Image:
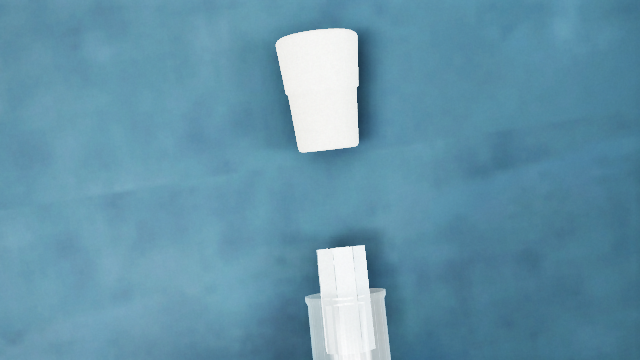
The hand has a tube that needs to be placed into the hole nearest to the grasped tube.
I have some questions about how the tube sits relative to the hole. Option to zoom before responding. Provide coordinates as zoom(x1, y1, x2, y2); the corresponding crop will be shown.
zoom(150, 10, 500, 360)
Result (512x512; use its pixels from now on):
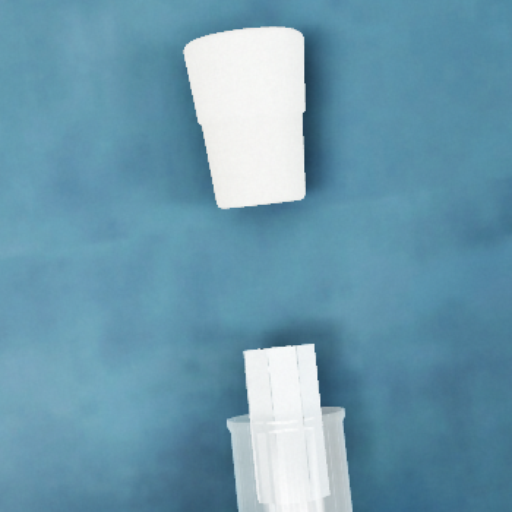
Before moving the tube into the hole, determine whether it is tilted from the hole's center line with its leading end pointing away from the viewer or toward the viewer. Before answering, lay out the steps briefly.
Leading end at (278,347)
20 mm back along its center line: (290,469)
If it were straight, that would be at (291,464)
The difference has a component of 6.6 px toward the viewer
At about 1.93 px/mm, that's 6.6 / 1.93 = 3.4 mm
Its back end leans asin(3.4 / 20) = 10° that way, so its leading end points away from the viewer
Final answer: away
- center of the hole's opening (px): (261,203)
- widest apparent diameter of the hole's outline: 77 px
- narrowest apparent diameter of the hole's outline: 1 px
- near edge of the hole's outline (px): (261,204)
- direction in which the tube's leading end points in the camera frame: [-0.10, -0.99, 0.11]
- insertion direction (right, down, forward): [-0.11, -0.99, -0.07]
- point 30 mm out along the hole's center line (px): (281,381)
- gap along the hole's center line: 24.2 mm
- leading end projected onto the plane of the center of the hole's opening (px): (261,203)
